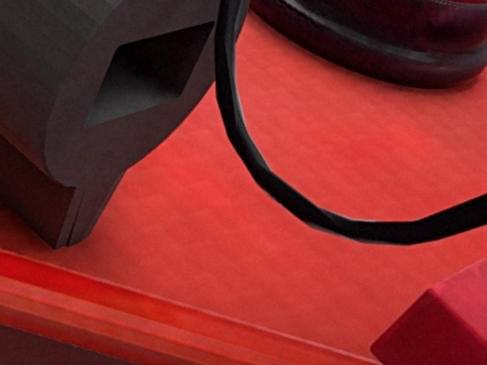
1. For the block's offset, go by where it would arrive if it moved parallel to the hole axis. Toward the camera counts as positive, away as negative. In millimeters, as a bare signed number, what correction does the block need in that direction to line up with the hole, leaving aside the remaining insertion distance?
3.0

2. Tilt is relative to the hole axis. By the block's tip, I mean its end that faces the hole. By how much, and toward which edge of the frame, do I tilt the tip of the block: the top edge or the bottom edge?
6° toward the bottom edge

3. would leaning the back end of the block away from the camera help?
no

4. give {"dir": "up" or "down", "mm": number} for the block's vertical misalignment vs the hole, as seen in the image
{"dir": "down", "mm": 0.8}

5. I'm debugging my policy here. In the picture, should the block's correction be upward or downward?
Upward

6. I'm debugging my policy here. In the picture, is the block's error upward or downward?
Downward
